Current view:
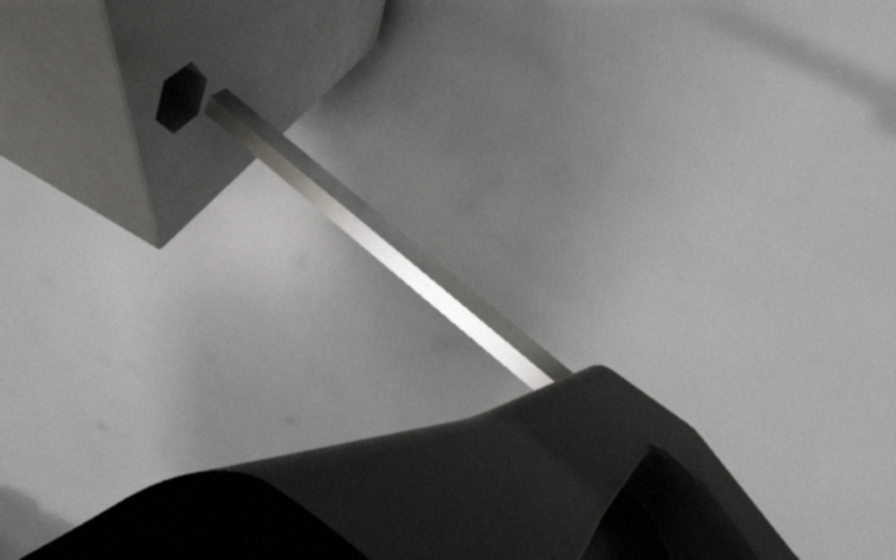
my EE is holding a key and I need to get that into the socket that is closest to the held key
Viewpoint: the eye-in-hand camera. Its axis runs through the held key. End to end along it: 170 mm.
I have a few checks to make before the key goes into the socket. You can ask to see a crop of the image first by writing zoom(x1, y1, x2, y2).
zoom(80, 0, 420, 340)
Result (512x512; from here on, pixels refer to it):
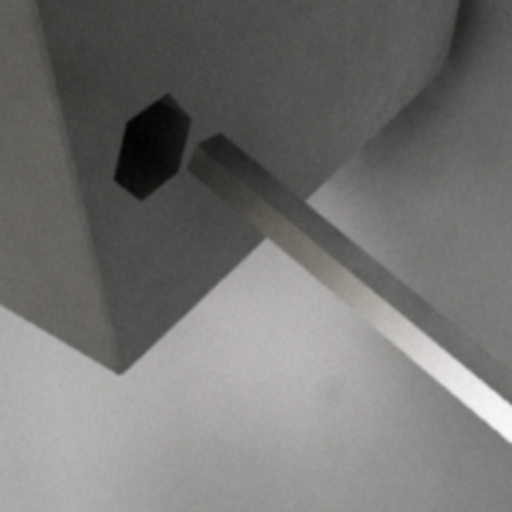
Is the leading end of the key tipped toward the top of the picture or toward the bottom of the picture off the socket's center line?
up
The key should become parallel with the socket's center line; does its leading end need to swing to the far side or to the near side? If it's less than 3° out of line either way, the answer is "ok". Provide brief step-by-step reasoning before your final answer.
If it were straight, the key would be seen about 63° from end-on
It's seen about 53° from end-on
Its tail end leans 63 - 53 = 10° to the near side, so its leading end points to the far side
Answer: near side
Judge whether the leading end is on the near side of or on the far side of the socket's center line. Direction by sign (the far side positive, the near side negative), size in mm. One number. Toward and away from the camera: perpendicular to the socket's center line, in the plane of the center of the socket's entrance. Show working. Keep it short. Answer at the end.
Leading end at [210, 157], socket at [154, 148]
Gap along the axis ≈ 6.0 mm
Pushed straight in, it lands at [154, 124]
Its miss has a component of 12.0 px to the near side
Scale that way ≈ 6.34 px/mm
Offset = 12.0 / 6.34 = 1.9 mm
Answer: -1.9
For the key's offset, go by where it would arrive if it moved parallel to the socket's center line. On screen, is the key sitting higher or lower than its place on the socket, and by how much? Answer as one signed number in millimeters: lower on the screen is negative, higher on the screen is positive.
+1.9 mm
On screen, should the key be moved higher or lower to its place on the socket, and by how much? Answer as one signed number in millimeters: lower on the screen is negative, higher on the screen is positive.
-1.9 mm
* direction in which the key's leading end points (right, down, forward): [-0.76, -0.63, 0.18]
